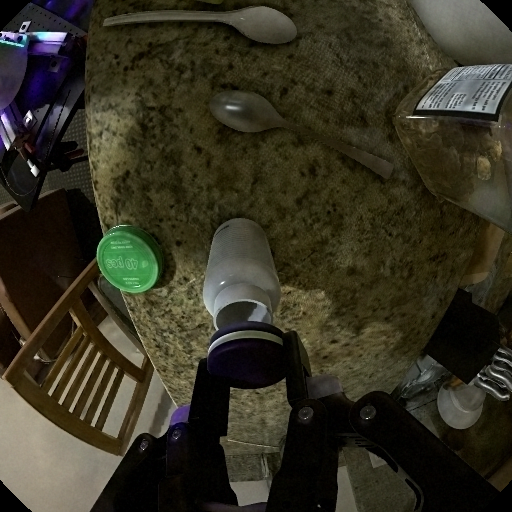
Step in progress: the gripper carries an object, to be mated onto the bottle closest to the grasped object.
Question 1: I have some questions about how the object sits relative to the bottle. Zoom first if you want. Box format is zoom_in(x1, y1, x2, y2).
zoom_in(170, 280, 310, 420)
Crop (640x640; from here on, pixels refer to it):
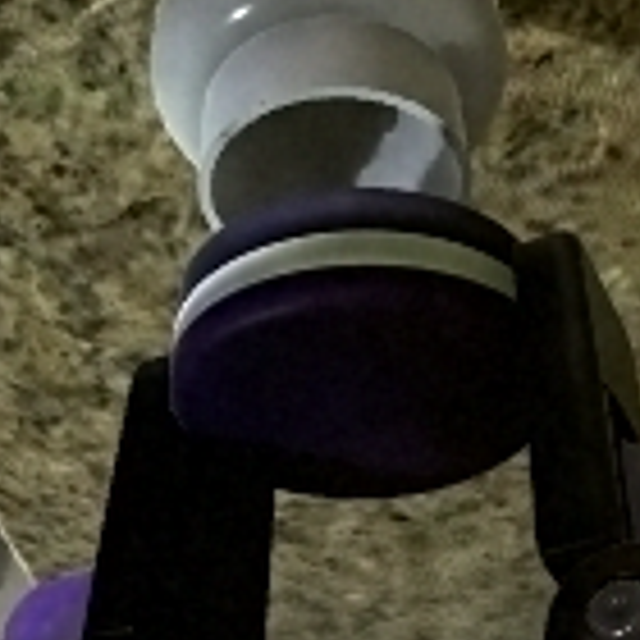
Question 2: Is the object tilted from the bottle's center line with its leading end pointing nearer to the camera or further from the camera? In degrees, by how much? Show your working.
Leading end at (361, 309)
10 mm back along its center line: (363, 383)
If it were straight, that would be at (367, 382)
The difference has a component of 0.6 px further from the camera
At about 5.33 px/mm, that's 0.6 / 5.33 = 0.1 mm
Its back end leans asin(0.1 / 10) = 1° that way, so its leading end points nearer to the camera
Final answer: 1° nearer
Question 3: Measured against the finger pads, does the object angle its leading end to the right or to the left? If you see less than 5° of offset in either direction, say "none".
none
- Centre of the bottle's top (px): (335, 192)
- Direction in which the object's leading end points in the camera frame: [-0.04, -0.49, 0.87]
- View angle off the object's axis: 52°
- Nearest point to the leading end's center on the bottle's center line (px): (342, 312)
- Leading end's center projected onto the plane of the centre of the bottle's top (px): (353, 189)
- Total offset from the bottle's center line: 2.2 mm
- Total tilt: 2°
